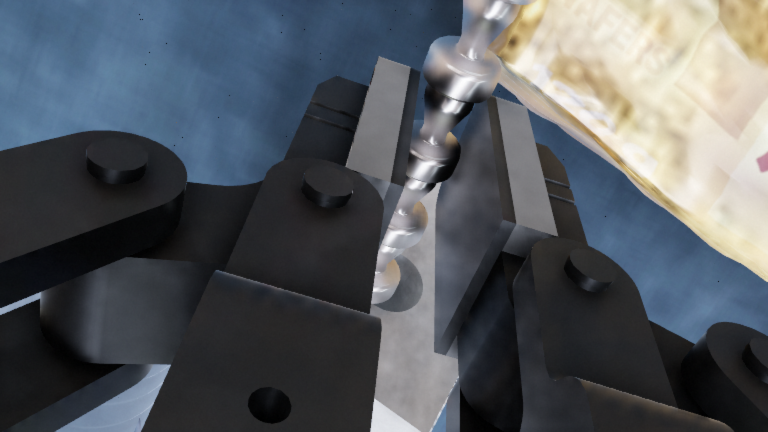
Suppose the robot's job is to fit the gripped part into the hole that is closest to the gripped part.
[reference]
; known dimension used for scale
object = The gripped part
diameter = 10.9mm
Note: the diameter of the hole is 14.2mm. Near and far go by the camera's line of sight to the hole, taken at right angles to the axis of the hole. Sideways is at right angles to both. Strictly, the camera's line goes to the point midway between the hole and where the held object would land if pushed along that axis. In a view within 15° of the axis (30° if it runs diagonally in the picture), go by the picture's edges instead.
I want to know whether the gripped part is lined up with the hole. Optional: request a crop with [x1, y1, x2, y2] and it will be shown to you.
[220, 90, 470, 340]
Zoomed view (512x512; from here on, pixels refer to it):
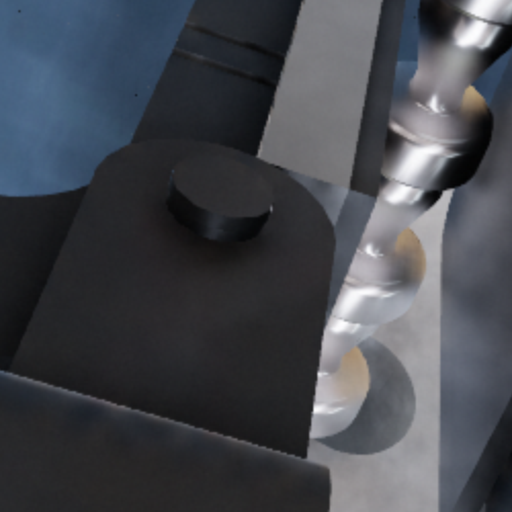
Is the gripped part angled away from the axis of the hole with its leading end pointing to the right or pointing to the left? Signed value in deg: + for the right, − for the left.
6
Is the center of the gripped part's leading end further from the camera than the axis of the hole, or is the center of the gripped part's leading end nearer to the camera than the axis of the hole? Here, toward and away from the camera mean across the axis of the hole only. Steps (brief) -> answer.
Leading end at (301, 394), hole at (348, 389)
Gap along the axis ≈ 2.6 mm
Pushed straight in, it lands at (293, 407)
Its miss has a component of 46.4 px nearer to the camera
Scale that way ≈ 8.41 px/mm
Offset = 46.4 / 8.41 = 5.5 mm
Answer: Nearer
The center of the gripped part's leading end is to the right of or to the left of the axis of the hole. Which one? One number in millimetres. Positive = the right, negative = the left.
-3.5
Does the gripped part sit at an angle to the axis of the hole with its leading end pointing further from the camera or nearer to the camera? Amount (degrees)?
Nearer, 7°
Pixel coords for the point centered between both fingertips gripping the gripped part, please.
(426, 133)
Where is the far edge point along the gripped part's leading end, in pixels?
(326, 360)
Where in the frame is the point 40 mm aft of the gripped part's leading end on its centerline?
(448, 63)
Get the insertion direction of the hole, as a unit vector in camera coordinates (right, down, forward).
[-0.33, 0.56, 0.76]
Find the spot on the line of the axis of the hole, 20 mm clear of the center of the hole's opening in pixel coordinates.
(426, 277)
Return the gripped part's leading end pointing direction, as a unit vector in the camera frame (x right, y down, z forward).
[-0.29, 0.69, 0.66]
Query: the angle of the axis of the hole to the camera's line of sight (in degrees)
36°
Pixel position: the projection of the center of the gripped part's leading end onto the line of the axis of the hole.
(357, 375)
